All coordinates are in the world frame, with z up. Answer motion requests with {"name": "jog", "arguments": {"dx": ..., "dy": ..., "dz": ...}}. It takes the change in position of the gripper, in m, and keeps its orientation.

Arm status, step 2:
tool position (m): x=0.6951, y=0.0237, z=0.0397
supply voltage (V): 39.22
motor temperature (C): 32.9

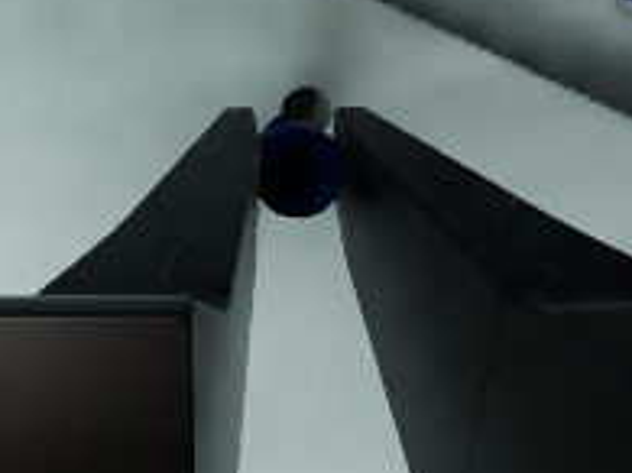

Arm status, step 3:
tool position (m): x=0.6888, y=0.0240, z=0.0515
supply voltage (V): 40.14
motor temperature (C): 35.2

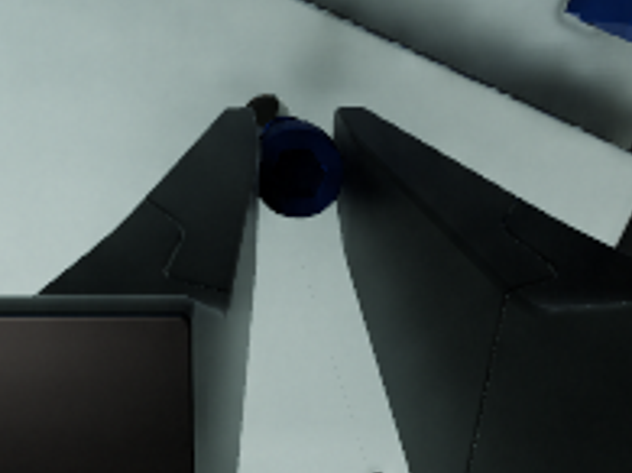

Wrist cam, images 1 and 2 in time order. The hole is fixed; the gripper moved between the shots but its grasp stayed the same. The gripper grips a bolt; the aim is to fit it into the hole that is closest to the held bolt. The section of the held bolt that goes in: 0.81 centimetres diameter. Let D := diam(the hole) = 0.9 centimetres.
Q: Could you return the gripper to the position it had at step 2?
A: {"name": "jog", "arguments": {"dx": 0.0063, "dy": -0.0003, "dz": -0.0118}}
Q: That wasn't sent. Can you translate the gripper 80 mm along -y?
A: {"name": "jog", "arguments": {"dx": 0.0000, "dy": -0.0800, "dz": 0.0000}}
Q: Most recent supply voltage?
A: 40.14 V
